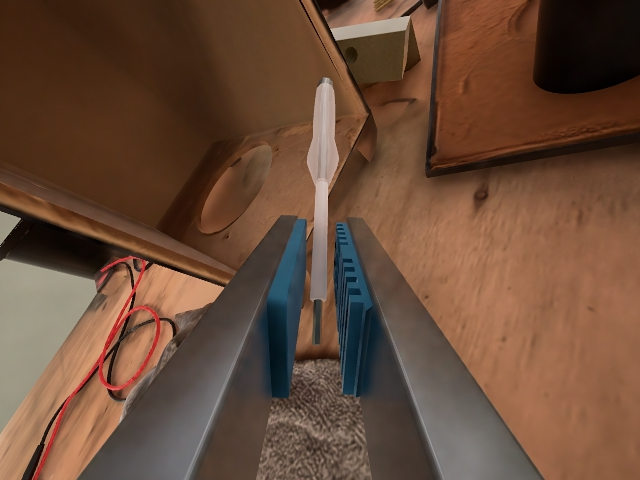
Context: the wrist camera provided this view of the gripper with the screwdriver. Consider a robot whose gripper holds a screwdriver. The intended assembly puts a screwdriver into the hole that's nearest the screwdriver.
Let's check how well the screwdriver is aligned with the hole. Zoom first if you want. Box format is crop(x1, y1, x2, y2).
crop(260, 0, 430, 170)
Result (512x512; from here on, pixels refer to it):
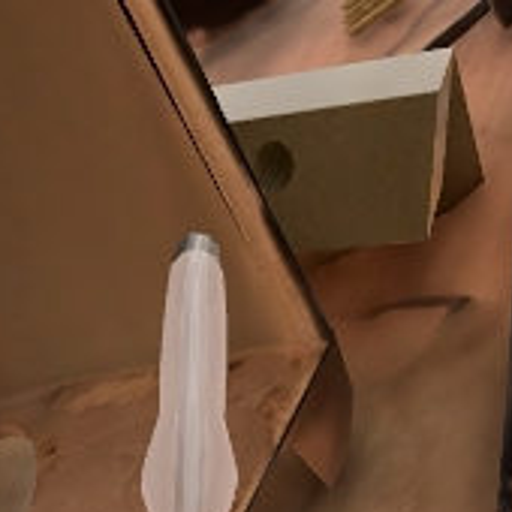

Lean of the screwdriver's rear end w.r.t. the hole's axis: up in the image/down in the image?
down

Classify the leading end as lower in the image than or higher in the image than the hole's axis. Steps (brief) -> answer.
Leading end at (196, 257), hole at (273, 167)
Gap along the axis ≈ 86.8 mm
Pushed straight in, it lands at (291, 125)
Its miss has a component of 43.7 px up in the image
Scale that way ≈ 4.76 px/mm
Offset = 43.7 / 4.76 = 9.2 mm
=> higher

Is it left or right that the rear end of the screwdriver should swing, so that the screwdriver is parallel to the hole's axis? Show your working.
Leading end at (196, 257)
50 mm back along its center line: (191, 427)
If it were straight, that would be at (100, 390)
The difference has a component of 85.9 px right
At about 6.47 px/mm, that's 85.9 / 6.47 = 13.3 mm
Its rear end leans asin(13.3 / 50) = 15° that way, so its leading end points left
=> left

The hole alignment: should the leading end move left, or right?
left

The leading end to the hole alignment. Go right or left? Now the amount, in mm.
3.9 mm left

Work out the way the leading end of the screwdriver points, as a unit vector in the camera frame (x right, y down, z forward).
[0.03, -0.85, 0.53]

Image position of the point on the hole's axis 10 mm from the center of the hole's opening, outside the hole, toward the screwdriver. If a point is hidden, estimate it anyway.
(264, 179)
